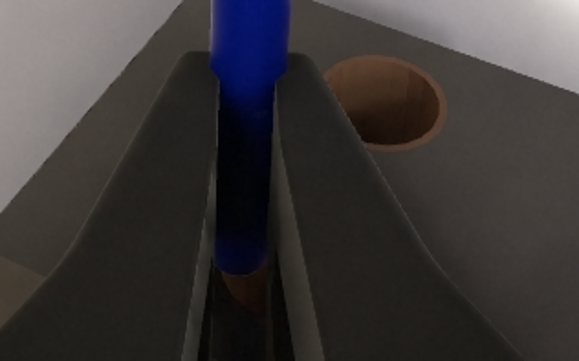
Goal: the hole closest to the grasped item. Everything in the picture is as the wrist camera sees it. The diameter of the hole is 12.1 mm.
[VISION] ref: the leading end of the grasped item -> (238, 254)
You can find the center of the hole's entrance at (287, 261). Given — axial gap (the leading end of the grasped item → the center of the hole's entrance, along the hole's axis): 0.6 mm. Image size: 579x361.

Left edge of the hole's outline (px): (219, 257)
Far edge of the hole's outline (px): (290, 207)
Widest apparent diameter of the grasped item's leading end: 66 px
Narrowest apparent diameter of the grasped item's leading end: 57 px
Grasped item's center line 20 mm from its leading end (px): (246, 99)
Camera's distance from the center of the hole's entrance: 12.4 cm
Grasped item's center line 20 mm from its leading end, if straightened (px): (246, 87)
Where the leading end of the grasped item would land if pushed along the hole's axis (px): (238, 258)

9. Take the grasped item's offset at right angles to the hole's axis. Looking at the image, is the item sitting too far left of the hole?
Yes

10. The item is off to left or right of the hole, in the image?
Left

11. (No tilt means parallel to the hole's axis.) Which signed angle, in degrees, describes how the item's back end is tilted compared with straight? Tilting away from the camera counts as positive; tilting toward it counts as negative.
-4°

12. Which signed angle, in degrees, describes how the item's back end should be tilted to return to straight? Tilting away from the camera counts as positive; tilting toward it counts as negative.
+4°
